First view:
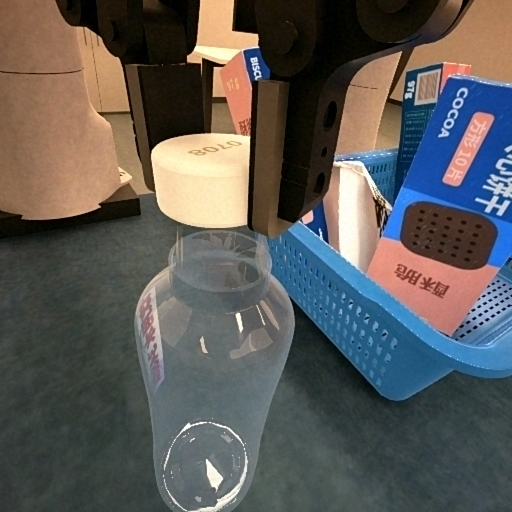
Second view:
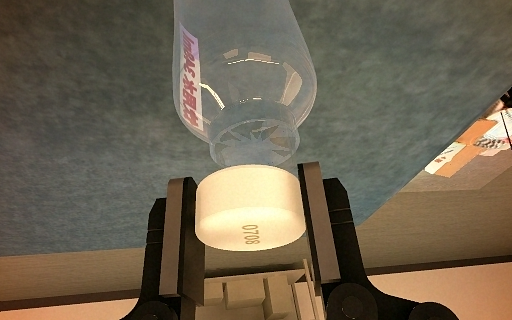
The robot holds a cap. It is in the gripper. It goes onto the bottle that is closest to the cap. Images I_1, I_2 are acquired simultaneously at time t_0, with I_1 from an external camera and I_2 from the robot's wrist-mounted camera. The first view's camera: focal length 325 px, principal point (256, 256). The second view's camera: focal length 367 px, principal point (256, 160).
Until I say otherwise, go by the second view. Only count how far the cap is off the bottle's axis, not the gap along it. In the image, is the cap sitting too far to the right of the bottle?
No

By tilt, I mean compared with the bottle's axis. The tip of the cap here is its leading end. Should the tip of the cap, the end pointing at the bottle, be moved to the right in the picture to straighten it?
No

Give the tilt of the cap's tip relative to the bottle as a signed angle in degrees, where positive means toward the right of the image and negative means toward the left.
+5°

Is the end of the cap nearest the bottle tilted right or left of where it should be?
right

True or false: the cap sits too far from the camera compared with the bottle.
False
